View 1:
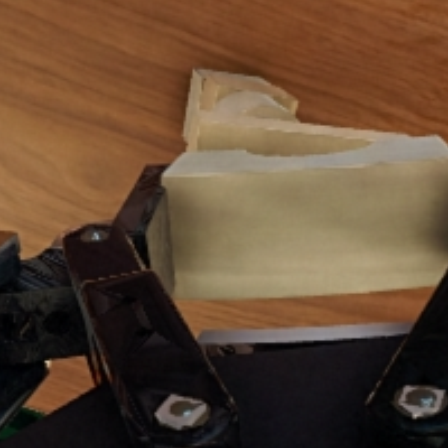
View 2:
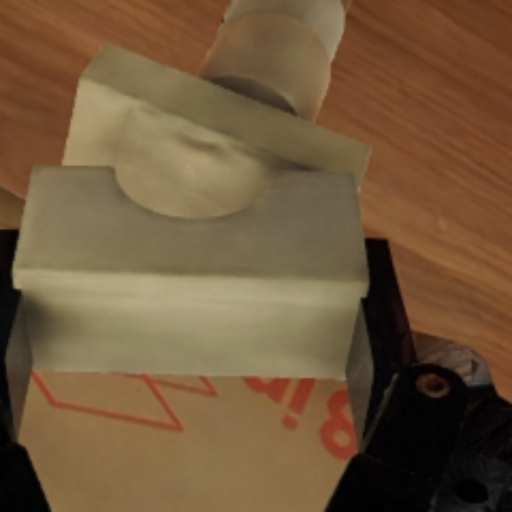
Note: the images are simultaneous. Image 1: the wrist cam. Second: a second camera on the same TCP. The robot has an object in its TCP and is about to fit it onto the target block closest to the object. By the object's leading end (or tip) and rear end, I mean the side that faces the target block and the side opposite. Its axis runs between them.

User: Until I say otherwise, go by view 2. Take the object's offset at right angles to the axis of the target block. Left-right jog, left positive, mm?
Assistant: 1.6 mm
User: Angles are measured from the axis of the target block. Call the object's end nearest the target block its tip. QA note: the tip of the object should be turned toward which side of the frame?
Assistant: Right
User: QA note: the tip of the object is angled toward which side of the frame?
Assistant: Left
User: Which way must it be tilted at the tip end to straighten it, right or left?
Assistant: right
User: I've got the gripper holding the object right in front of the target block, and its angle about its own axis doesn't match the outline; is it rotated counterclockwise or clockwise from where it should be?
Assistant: It's rotated 13° counterclockwise from where it should be.
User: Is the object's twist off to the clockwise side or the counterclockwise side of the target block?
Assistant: counterclockwise
